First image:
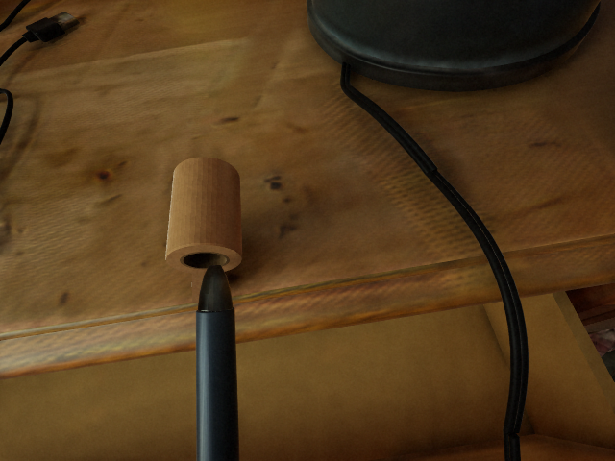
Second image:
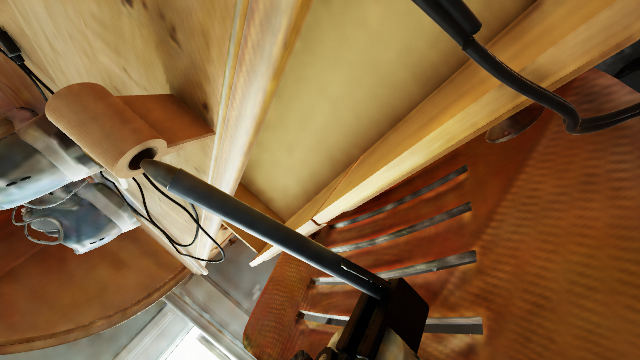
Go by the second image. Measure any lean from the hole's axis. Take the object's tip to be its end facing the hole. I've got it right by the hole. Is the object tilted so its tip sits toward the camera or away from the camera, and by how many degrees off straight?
Tip toward the camera, 7°
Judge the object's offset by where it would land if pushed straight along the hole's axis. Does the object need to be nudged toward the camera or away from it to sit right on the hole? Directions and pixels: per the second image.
Away from it
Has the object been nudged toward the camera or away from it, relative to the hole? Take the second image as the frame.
Toward it
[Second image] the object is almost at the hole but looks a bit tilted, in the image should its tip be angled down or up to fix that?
its tip should be angled up.
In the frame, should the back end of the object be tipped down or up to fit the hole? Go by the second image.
down
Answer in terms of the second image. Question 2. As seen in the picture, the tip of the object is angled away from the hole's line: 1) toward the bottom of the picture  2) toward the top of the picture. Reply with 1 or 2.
1
